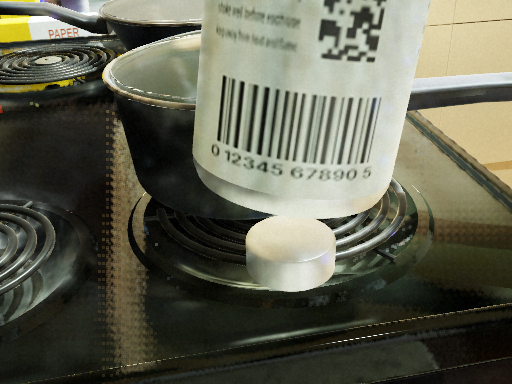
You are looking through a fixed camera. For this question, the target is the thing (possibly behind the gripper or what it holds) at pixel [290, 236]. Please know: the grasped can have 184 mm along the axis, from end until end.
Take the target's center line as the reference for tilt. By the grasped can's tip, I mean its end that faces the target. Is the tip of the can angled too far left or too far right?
Too far left

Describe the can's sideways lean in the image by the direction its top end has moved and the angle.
Right, 8°

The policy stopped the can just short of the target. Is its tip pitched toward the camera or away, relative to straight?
Its tip is pitched toward the camera.

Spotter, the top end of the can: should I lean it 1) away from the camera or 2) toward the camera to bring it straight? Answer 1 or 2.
2
